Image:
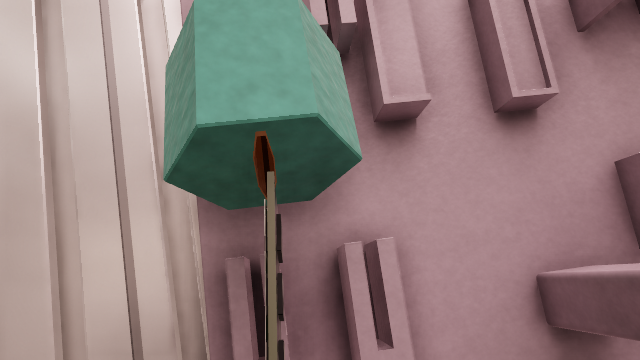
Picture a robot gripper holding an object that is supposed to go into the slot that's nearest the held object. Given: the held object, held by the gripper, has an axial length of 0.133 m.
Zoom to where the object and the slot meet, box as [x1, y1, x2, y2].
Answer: [110, 30, 440, 360]
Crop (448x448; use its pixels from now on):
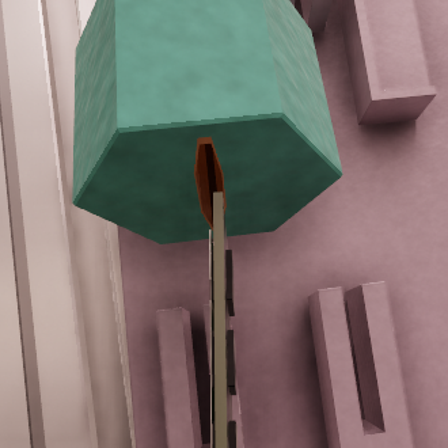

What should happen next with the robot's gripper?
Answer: Swing the object's tail end 5° right and 2° to the near side, pivoting on its leading end. Move the object 0.0013 m left and 0.0031 m to the near side. Then push it straight in.

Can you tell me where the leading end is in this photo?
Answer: x=222, y=229

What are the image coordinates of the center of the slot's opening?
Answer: x=211, y=191

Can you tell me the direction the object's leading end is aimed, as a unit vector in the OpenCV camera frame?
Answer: [-0.06, -0.91, 0.42]

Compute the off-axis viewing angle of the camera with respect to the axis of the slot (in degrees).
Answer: 61°

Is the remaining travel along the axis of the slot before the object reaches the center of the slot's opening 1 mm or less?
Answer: No

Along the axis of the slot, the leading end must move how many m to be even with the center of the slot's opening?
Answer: 0.0066 m

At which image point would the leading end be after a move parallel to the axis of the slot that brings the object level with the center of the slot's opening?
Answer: x=219, y=198

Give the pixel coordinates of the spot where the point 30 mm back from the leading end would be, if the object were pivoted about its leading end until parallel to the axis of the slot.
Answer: x=240, y=394
